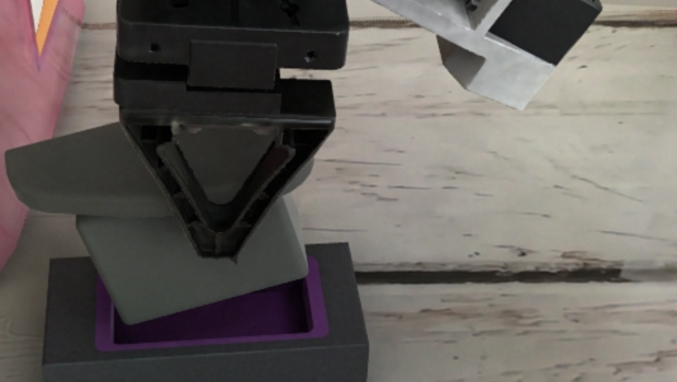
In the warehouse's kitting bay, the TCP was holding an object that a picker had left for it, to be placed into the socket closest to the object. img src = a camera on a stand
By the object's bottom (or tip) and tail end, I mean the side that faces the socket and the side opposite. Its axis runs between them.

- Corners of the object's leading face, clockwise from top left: x=126, y=265, x=299, y=217, x=309, y=278, x=125, y=329
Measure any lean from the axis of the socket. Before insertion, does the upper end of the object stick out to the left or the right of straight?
left
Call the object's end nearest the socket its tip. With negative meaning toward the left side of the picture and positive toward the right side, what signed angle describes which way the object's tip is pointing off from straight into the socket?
+16.3°
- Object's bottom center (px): x=215, y=271
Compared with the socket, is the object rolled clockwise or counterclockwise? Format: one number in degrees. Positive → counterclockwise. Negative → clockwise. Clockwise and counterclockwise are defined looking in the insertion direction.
-0.1
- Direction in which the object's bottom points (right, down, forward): [0.24, 0.77, 0.59]
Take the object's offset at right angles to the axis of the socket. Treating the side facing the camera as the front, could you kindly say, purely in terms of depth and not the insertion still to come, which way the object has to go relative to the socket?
Toward the front
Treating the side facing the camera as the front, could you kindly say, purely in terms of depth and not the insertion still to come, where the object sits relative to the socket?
Behind it
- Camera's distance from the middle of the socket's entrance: 48.8 cm
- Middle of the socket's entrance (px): x=210, y=301
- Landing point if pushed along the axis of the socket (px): x=215, y=294
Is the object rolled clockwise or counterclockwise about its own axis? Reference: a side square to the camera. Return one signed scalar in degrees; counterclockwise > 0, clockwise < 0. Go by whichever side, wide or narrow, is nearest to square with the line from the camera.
-12.4
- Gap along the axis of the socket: 0.0116 m
